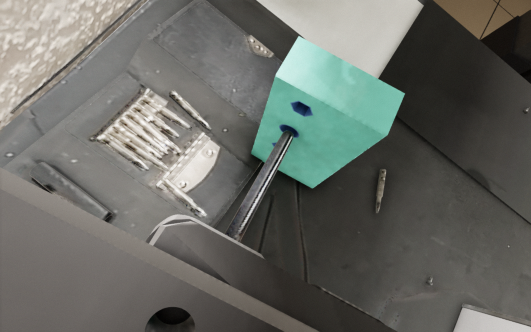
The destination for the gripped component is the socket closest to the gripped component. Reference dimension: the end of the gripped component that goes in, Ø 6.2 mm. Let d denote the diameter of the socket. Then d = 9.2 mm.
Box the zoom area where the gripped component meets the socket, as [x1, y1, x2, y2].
[250, 90, 350, 190]
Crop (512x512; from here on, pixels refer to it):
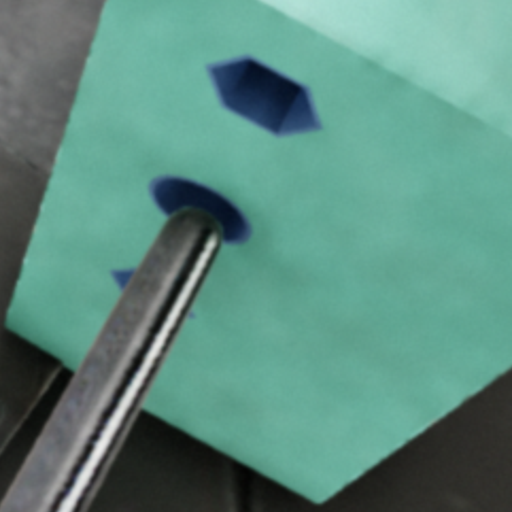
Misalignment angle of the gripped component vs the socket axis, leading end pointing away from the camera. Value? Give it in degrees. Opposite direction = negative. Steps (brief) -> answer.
If it were straight, the gripped component would be seen about 65° from end-on
It's seen about 68° from end-on
Its back end leans 68 - 65 = 3° further from the camera, so its leading end points nearer to the camera
Final answer: -3
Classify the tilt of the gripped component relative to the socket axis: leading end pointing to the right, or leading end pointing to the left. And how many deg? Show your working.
Leading end at [205, 212]
20 mm back along its center line: [98, 408]
If it were straight, that would be at [101, 405]
The difference has a component of 1.3 px to the left
At about 11.99 px/mm, that's 1.3 / 11.99 = 0.1 mm
Its back end leans asin(0.1 / 20) = 0° that way
Final answer: 0°
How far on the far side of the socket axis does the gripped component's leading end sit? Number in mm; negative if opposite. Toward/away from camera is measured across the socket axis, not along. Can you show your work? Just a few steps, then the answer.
Leading end at [205, 212], socket at [199, 210]
Gap along the axis ≈ 1.8 mm
Pushed straight in, it lands at [214, 195]
Its miss has a component of 20.5 px nearer to the camera
Scale that way ≈ 4.95 px/mm
Offset = 20.5 / 4.95 = 4.1 mm
Final answer: -4.1
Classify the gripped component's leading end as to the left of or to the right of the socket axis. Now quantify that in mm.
0.5 mm right
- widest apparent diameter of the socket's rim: 102 px
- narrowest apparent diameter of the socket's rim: 44 px
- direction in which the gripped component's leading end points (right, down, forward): [0.47, -0.85, 0.25]
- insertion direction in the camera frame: [0.46, -0.84, 0.31]
